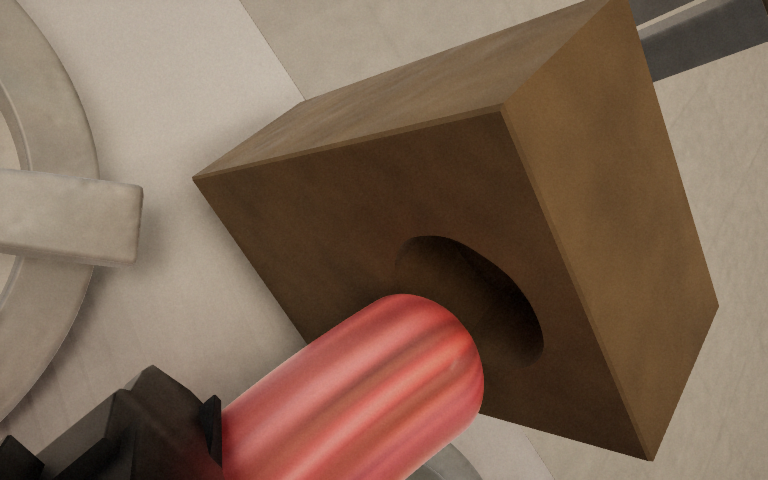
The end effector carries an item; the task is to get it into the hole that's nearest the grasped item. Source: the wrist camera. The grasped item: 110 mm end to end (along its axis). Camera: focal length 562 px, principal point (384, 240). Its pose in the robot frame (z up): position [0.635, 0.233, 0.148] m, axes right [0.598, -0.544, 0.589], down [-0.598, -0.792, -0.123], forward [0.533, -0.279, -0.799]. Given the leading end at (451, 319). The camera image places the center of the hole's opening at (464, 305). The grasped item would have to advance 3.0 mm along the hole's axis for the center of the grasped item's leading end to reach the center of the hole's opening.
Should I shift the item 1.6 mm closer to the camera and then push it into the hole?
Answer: Not yet. Tilt the item's back end 4° right and 12° closer to the camera, pivoting on its leading end. Then make that move, and guide it straight in.
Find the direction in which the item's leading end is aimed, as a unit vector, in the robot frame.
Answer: [0.97, 0.04, 0.22]
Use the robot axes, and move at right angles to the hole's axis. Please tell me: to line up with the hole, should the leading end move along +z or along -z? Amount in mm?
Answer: 1.5 mm +z
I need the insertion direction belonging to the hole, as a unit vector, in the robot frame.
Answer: [1.00, 0.00, 0.00]
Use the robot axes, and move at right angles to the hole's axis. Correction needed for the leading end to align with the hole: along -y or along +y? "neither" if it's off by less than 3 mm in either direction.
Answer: neither
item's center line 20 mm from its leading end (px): (373, 403)
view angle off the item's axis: 71°
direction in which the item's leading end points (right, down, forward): [0.69, -0.65, 0.33]
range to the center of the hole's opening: 10.2 cm
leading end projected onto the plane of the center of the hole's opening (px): (460, 308)
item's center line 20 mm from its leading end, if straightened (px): (384, 404)
